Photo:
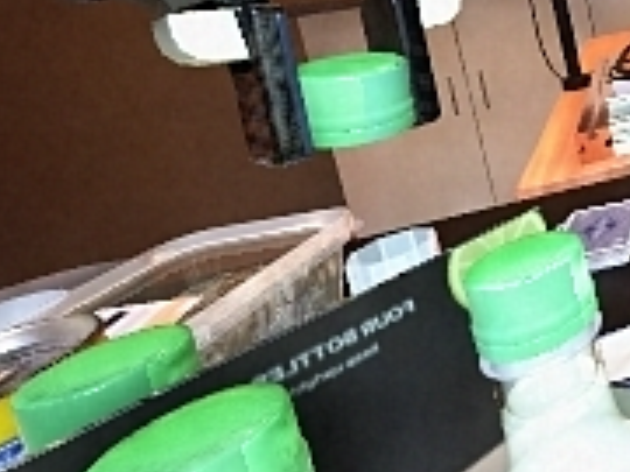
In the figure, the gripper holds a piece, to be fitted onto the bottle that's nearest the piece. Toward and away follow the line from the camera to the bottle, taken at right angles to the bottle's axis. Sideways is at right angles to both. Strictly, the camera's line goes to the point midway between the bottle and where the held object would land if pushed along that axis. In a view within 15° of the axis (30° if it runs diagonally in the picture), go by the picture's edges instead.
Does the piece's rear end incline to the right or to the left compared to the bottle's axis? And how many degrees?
Right, 6.1°
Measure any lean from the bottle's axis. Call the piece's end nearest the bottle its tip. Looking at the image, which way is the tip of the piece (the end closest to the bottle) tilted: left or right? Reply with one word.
left
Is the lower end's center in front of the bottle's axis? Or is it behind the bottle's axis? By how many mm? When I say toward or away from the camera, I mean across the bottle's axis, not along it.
Hard to tell from this view: probably between 2.0 mm in front and 11.0 mm behind. A closer look or another angle would help.
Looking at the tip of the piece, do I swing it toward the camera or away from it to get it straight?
Toward
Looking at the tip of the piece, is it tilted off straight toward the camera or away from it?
Away
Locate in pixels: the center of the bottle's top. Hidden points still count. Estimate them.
[391, 246]
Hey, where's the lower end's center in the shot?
[356, 129]
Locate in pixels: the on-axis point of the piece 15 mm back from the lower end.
[350, 73]
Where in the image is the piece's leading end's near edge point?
[359, 144]
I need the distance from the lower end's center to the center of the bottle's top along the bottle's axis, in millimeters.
32.6 mm
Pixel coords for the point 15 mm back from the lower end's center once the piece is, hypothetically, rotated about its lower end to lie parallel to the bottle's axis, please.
[342, 73]
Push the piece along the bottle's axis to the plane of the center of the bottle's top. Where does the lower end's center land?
[387, 245]
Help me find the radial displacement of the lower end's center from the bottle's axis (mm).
2.2 mm
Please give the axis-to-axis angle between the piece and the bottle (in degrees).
9.8°
